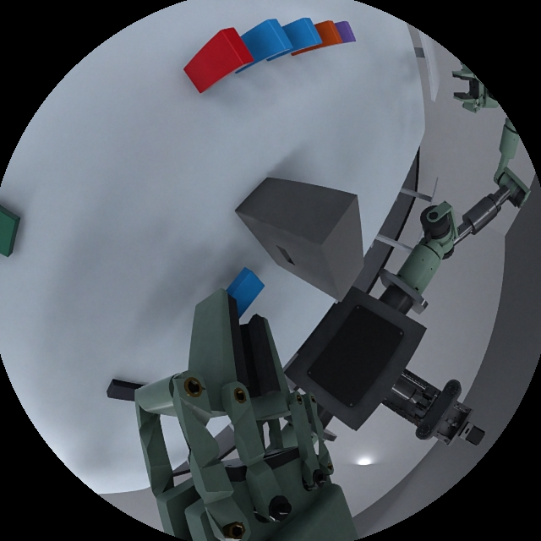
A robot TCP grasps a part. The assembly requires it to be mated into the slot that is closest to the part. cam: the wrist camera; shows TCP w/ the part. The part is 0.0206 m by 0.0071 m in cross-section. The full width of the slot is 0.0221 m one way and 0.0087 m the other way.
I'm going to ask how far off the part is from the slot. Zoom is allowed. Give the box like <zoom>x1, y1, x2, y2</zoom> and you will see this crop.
<zoom>210, 190, 340, 320</zoom>
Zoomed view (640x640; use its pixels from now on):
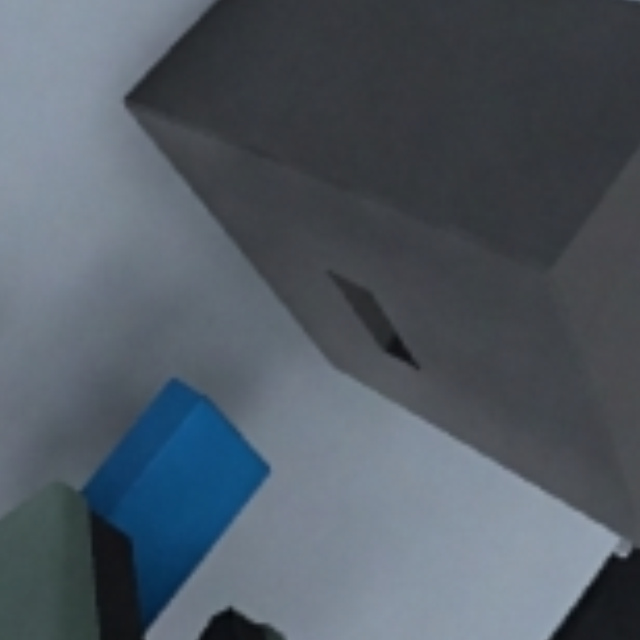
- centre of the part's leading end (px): [225, 424]
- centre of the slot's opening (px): [375, 322]
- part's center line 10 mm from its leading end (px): [178, 483]
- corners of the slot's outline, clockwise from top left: [324, 267], [369, 290], [422, 372], [381, 349]
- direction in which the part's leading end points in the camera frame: [0.60, -0.77, 0.21]

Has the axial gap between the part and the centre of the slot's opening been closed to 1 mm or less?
no
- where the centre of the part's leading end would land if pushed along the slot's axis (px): [342, 279]

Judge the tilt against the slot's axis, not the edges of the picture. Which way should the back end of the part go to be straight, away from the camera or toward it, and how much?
Away from the camera, 4 degrees.

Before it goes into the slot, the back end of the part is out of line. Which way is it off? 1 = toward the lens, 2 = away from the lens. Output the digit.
1

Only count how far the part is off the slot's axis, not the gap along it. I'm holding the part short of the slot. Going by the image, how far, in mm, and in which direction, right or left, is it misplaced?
7.4 mm, left

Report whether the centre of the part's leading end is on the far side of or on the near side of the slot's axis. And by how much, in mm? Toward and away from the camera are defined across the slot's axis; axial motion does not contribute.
Hard to tell from this view: probably between 14.0 mm to the near side and 4.0 mm to the near side. A closer look or another angle would help.
